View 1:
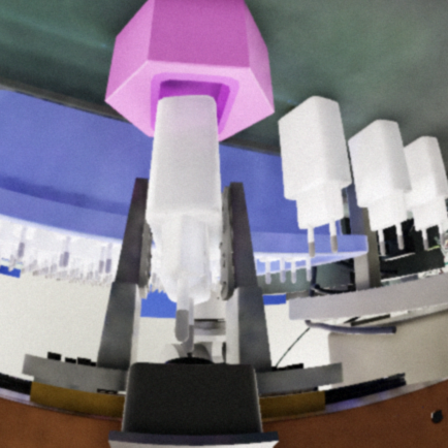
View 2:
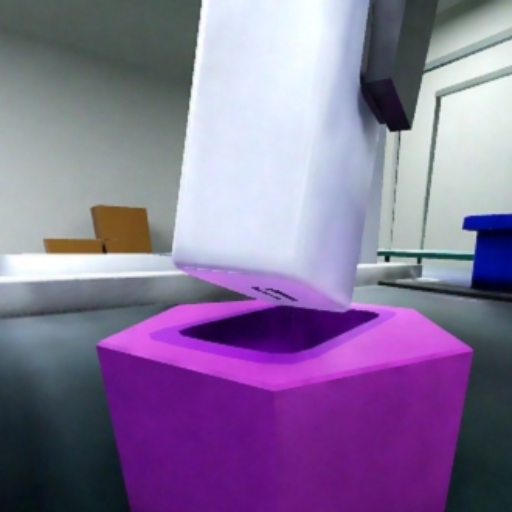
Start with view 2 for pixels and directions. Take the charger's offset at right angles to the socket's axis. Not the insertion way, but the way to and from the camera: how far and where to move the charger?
5 mm farther from the camera
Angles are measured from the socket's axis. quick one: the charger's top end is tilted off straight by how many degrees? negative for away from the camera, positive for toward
-15.0°
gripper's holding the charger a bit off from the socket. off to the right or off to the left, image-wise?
to the left
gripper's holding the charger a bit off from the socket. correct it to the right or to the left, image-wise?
to the right
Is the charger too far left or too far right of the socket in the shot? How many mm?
Left, 3 mm
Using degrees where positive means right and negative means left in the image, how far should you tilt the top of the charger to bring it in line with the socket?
-9.3°
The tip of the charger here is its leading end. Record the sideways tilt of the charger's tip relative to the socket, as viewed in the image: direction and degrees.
Left, 9.3°
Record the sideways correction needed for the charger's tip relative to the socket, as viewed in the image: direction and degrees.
Right, 9.3°
